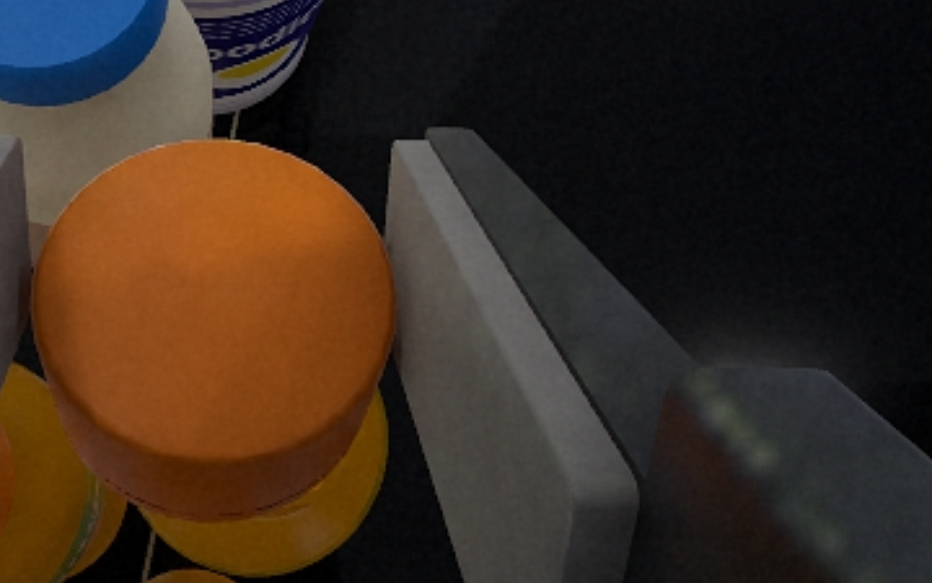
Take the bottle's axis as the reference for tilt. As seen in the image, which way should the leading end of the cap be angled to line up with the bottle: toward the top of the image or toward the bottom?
top
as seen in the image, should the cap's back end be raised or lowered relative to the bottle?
it should be lowered.
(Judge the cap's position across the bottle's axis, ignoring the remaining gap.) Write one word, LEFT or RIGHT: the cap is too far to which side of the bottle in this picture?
LEFT
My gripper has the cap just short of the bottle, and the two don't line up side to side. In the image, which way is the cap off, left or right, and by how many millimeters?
Left, 8.5 mm
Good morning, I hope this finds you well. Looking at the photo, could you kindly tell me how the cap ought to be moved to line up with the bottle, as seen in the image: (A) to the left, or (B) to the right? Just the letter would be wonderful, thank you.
B
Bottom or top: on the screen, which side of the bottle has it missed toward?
top
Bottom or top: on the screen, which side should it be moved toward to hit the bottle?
bottom
